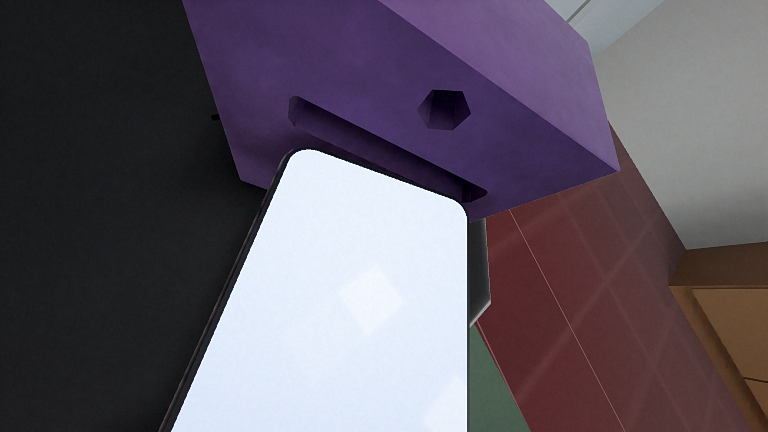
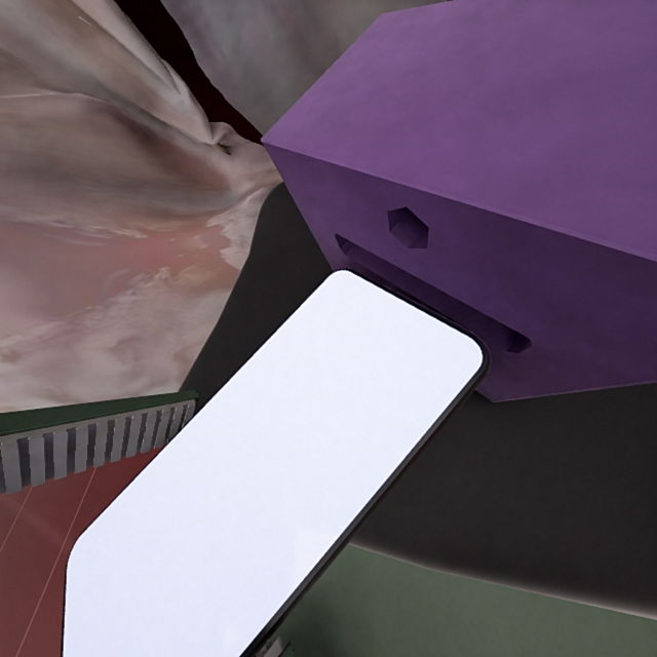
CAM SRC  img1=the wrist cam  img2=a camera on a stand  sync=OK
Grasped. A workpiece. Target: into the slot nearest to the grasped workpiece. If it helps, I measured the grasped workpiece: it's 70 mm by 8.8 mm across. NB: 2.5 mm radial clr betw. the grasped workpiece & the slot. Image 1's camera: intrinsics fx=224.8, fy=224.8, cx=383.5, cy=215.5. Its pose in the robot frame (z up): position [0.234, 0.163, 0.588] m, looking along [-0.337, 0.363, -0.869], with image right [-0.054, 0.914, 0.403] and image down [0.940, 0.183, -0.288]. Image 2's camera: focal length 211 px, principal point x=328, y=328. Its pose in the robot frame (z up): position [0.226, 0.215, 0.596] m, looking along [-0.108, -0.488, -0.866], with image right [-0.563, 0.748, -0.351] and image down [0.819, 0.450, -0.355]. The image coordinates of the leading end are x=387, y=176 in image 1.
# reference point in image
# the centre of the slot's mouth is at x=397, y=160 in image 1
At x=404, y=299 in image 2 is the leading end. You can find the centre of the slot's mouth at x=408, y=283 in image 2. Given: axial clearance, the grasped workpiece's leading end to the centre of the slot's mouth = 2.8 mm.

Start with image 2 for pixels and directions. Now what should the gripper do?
Swing the workpiece's back end 3.3 degrees away from the camera, pivoting on its leading end. Turn it 4.9 degrees clockwise, as seen from its back end. Shift the workpiece 2.8 mm left and 6.7 mm towards the camera. Then push it straight in.
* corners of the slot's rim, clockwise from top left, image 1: x=289, y=91, x=491, y=192, x=465, y=204, x=287, y=123
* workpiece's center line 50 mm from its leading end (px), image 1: x=360, y=321
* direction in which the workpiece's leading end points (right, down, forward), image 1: [0.16, -0.89, 0.43]
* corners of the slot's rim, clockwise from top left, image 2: x=332, y=231, x=537, y=342, x=513, y=356, x=342, y=253
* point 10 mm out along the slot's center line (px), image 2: x=389, y=304
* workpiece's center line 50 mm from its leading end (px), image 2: x=315, y=397
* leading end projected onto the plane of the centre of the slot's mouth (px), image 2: x=409, y=293
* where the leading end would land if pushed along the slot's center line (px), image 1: x=388, y=170
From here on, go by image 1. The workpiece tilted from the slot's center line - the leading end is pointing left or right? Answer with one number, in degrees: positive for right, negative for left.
-2.2
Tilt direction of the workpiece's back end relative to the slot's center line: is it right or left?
right
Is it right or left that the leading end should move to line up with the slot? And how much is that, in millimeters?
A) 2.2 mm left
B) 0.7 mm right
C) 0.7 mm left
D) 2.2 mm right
D
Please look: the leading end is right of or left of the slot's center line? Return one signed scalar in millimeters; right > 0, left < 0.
-2.2
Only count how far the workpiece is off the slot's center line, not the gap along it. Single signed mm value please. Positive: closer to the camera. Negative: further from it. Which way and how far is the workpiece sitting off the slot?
-6.9
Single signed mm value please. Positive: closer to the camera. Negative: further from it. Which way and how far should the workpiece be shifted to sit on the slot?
6.9
